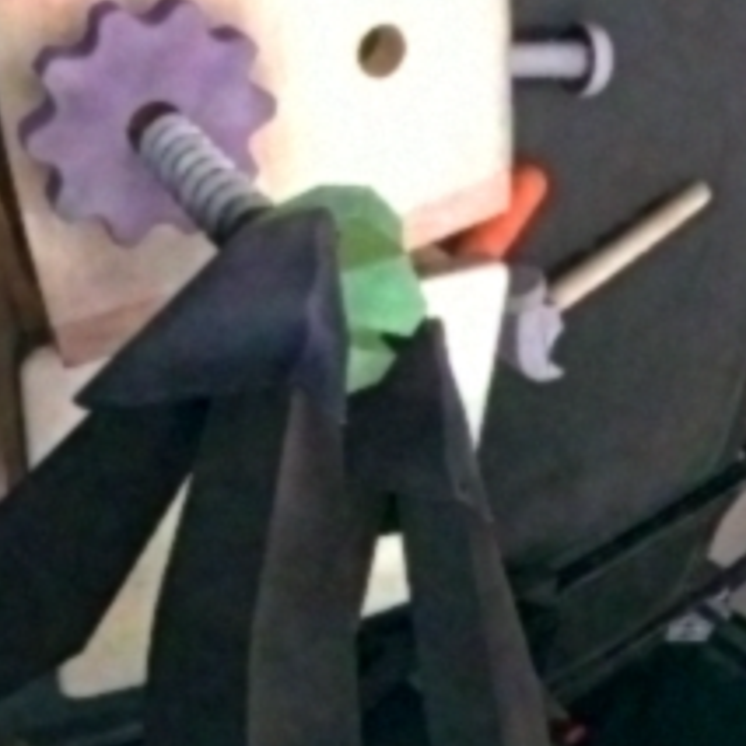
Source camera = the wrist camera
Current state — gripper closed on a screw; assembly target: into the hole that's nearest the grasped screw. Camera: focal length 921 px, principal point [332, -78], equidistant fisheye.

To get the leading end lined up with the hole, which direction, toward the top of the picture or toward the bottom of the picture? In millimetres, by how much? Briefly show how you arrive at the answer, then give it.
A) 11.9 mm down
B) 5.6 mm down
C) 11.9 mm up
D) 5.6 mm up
Leading end at [164, 136], hole at [156, 130]
Gap along the axis ≈ 16.7 mm
Pushed straight in, it lands at [136, 106]
Its miss has a component of 26.3 px toward the top of the picture
Scale that way ≈ 4.69 px/mm
Offset = 26.3 / 4.69 = 5.6 mm
Answer: B
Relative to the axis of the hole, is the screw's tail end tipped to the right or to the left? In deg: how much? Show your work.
Leading end at [164, 136]
50 mm back along its center line: [319, 299]
If it were straight, that would be at [287, 264]
The difference has a component of 34.7 px to the right
At about 6.71 px/mm, that's 34.7 / 6.71 = 5.2 mm
Its tail end leans asin(5.2 / 50) = 6° that way, so its leading end points to the left
Answer: right, 6°
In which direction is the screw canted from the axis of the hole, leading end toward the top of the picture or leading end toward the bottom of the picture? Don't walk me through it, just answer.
up
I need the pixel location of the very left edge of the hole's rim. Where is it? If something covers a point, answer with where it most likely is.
[127, 134]
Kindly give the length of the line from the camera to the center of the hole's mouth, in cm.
18.6 cm
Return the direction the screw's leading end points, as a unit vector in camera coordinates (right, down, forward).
[-0.57, -0.29, 0.77]
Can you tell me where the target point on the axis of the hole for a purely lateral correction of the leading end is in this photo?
[185, 161]
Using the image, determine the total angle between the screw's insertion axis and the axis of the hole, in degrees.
11°
